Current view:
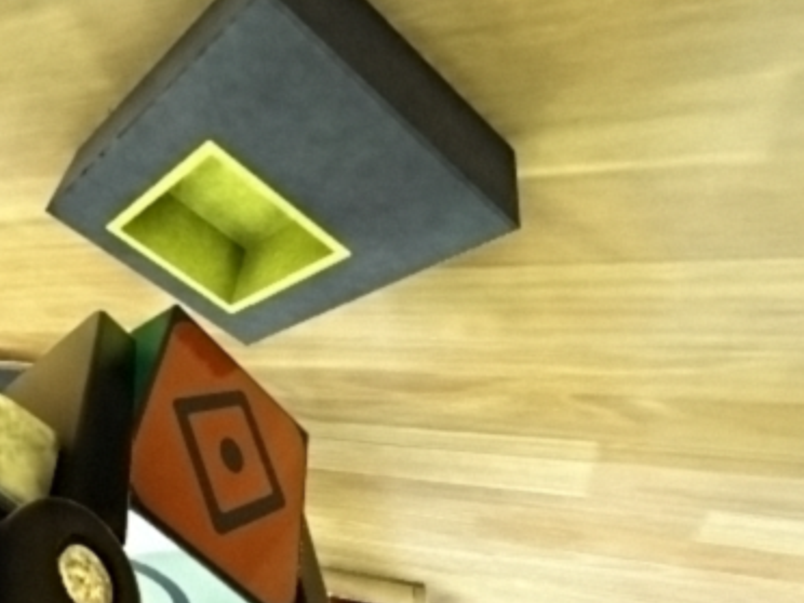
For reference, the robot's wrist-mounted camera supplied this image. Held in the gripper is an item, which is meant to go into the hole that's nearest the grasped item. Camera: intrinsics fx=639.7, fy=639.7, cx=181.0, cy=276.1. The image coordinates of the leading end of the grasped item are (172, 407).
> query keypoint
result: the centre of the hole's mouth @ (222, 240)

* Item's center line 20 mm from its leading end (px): (138, 525)
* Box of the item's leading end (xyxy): [43, 301, 309, 489]
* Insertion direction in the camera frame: [0.26, -0.77, 0.59]
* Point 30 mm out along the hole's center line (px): (184, 364)
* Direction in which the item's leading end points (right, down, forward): [0.21, -0.58, 0.79]
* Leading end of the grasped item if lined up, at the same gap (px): (163, 433)
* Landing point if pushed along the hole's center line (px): (233, 206)

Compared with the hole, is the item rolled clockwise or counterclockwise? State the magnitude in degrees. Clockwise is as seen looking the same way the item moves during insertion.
Clockwise, 6.4 deg

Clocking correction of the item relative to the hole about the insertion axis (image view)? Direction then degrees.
CCW 6.4 deg

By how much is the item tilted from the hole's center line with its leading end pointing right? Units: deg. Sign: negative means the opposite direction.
-0.3

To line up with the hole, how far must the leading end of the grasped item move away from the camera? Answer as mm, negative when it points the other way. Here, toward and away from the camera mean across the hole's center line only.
10.4

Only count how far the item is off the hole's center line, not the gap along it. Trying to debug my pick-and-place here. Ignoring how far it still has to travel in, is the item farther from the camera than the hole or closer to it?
Closer

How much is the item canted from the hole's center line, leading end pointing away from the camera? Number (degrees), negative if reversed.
16.1

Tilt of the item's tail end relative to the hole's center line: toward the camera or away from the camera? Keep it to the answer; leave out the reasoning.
Toward
